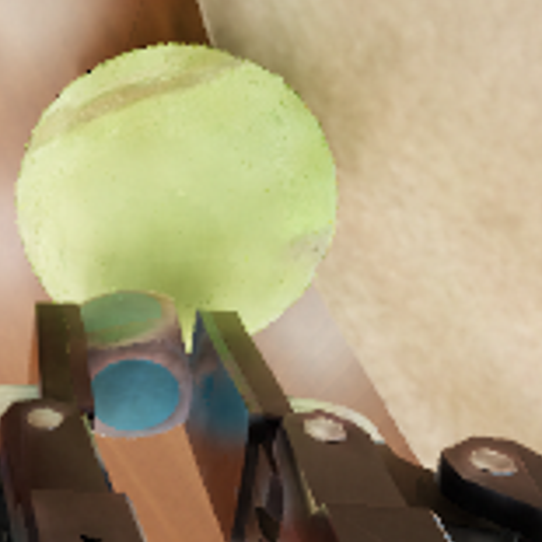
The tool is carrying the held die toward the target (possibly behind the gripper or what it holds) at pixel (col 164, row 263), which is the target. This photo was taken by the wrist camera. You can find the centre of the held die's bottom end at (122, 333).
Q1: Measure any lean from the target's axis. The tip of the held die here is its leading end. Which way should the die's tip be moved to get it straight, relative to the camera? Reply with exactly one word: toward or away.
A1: toward
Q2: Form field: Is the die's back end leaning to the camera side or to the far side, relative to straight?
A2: The back end leans 3° to the camera side.
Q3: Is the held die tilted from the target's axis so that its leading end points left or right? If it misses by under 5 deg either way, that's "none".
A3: Left
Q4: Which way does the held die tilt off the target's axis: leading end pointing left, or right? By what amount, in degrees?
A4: Left, 11 deg
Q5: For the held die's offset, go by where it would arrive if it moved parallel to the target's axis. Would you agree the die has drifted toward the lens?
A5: No
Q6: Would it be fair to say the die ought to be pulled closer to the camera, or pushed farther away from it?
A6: pulled
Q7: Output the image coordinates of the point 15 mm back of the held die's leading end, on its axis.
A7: (132, 374)
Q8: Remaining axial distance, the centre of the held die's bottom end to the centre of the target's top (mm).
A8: 5.6 mm
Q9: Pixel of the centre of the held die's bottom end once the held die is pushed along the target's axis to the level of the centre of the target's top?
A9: (125, 318)
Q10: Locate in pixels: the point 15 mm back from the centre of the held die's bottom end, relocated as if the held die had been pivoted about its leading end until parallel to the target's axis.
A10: (114, 376)
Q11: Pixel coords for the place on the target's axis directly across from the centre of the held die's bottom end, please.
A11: (162, 276)
